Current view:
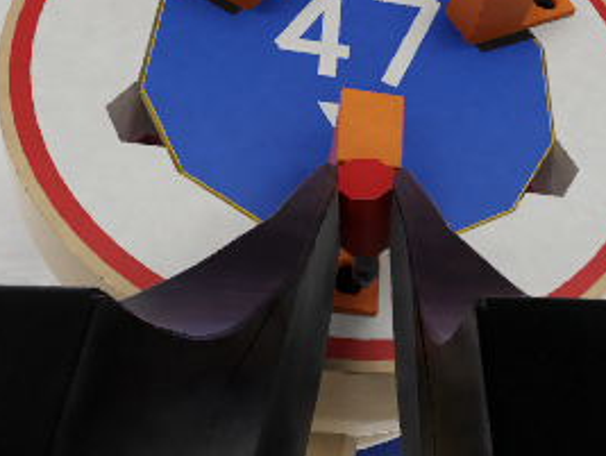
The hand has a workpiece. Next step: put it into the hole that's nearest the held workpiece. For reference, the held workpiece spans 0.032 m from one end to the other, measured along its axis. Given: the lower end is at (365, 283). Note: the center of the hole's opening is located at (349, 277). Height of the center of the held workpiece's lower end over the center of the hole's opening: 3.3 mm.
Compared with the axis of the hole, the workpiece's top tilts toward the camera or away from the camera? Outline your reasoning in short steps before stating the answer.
Lower end at (365, 283)
30 mm back along its center line: (364, 183)
If it were straight, that would be at (390, 214)
The difference has a component of 24.6 px away from the camera
At about 4.28 px/mm, that's 24.6 / 4.28 = 5.7 mm
Its top leans asin(5.7 / 30) = 11° that way, so its lower end points toward the camera
Answer: Away
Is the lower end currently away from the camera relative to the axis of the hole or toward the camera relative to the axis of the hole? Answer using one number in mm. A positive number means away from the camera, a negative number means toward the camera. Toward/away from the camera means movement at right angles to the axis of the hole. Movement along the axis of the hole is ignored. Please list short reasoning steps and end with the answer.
Lower end at (365, 283), hole at (349, 277)
Gap along the axis ≈ 3.3 mm
Pushed straight in, it lands at (363, 289)
Its miss has a component of 7.2 px toward the camera
Scale that way ≈ 3.92 px/mm
Offset = 7.2 / 3.92 = 1.8 mm
Answer: -1.8
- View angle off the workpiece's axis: 41°
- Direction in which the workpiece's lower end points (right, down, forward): [-0.03, 0.73, 0.68]
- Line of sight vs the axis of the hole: 28°
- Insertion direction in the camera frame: [-0.20, 0.53, 0.82]
